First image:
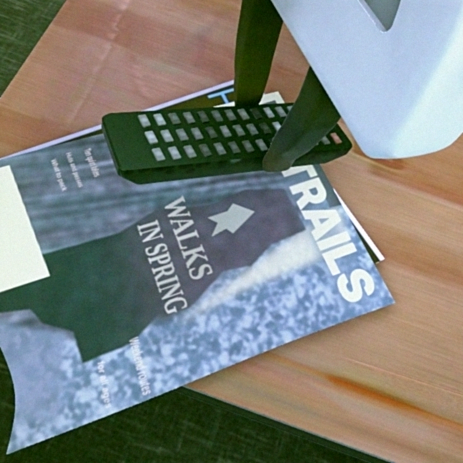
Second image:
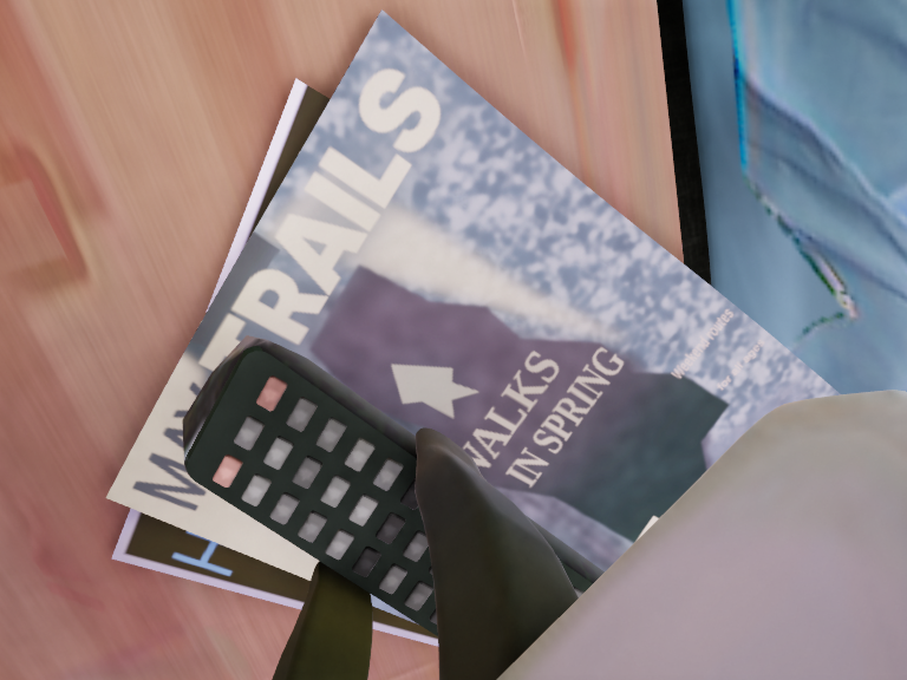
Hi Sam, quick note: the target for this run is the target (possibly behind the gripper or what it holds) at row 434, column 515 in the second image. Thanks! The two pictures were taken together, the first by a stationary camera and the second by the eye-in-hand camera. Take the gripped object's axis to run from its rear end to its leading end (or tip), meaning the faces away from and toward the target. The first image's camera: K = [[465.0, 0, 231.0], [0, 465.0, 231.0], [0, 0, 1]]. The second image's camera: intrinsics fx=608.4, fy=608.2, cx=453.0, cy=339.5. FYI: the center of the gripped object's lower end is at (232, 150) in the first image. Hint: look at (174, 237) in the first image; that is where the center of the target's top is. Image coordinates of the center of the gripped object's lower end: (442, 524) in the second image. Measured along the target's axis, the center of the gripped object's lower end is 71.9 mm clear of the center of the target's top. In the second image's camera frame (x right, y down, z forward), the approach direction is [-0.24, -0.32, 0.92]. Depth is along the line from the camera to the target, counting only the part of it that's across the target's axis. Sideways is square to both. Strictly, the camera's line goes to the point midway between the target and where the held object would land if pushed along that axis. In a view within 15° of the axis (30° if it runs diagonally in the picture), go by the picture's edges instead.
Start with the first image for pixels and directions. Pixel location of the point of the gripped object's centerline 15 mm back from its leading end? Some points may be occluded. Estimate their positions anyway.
(239, 134)
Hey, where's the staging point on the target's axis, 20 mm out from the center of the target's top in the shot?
(174, 227)
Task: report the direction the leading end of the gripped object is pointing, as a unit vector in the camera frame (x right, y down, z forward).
[-0.28, 0.52, 0.81]
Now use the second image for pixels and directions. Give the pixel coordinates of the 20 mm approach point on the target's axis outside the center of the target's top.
(531, 456)
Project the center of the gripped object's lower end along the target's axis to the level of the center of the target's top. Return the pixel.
(405, 423)
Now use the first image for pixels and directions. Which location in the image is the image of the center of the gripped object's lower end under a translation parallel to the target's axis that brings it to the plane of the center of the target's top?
(222, 198)
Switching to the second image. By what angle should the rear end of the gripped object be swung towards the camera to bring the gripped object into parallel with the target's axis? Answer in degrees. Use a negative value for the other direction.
-8
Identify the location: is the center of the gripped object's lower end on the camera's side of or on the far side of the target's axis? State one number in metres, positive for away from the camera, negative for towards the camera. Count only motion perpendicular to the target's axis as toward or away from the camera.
-0.0317
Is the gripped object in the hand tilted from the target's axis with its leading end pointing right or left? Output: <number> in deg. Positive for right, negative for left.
11
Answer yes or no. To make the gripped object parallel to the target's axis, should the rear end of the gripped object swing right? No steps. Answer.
yes
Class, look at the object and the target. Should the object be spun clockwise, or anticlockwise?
anticlockwise
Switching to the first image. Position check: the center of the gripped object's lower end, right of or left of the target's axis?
right
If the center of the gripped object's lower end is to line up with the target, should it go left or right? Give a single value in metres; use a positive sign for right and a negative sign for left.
-0.0332
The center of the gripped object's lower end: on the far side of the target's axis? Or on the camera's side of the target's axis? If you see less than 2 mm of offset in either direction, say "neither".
far side
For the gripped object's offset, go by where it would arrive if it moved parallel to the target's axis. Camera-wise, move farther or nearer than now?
Nearer
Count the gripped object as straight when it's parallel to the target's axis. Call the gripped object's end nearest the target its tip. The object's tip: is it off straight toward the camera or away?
Toward, by 11°.
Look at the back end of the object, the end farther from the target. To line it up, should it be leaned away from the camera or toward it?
Toward it
